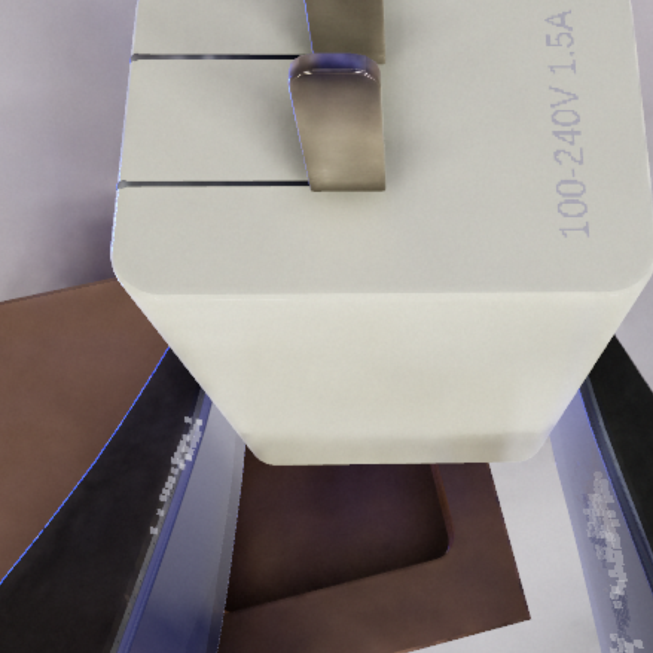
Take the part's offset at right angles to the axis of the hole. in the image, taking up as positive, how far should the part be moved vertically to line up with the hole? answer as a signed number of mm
-16.5 mm
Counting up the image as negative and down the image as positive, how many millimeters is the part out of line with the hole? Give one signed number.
-16.5 mm
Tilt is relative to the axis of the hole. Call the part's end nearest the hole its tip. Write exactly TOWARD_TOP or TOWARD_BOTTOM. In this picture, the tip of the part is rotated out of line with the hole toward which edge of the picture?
TOWARD_BOTTOM
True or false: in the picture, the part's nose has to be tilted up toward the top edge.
True
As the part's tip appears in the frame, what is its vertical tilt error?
Tip tilted down
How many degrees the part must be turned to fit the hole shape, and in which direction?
13° counterclockwise
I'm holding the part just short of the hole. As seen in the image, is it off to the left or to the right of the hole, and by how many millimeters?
To the right, 14.1 mm
